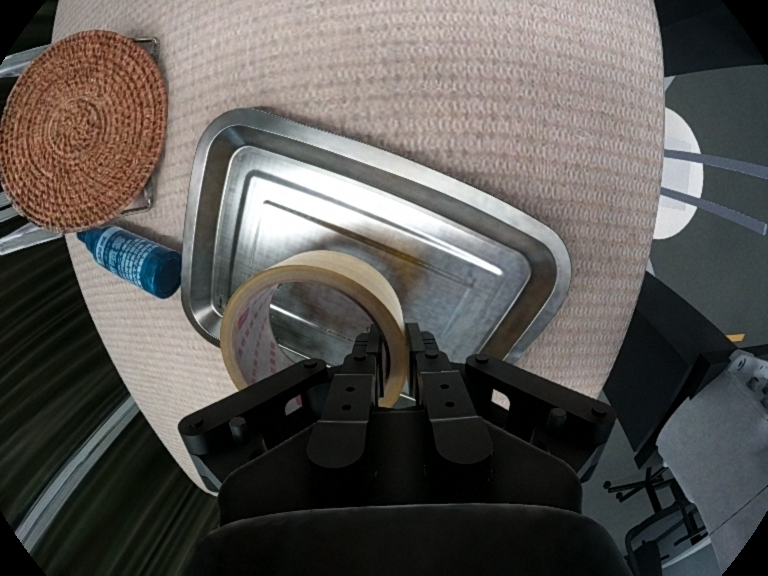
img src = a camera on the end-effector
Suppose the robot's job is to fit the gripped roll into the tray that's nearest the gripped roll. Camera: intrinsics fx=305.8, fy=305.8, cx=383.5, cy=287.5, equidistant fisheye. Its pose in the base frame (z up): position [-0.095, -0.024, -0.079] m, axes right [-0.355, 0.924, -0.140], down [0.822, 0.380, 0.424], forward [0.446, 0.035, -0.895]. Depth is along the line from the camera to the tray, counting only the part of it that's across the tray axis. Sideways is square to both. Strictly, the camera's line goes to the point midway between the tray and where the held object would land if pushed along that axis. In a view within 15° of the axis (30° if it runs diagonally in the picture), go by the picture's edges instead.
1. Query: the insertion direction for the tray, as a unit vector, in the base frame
[0.00, 0.00, -1.00]
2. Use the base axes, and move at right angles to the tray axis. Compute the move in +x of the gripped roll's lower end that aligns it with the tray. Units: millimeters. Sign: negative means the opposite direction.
-12.6
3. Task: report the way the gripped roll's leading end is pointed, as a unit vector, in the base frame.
[0.23, -0.04, -0.97]
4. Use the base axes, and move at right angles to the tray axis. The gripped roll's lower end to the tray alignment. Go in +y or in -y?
+y
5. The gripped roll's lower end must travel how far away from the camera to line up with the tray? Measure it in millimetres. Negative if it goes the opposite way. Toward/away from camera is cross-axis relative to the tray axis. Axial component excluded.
-12.7
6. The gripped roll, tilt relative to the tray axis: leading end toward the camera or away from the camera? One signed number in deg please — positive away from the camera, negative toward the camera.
+14
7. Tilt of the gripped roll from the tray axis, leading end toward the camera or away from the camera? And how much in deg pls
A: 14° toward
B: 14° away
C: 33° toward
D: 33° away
B
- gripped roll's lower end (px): (327, 322)
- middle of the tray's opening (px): (339, 298)
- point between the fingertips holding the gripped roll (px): (395, 346)
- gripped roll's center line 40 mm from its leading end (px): (312, 350)
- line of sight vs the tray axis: 32°
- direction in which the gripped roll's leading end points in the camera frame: [0.01, -0.24, 0.97]
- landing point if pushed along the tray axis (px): (332, 313)
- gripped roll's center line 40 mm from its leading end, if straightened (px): (305, 362)
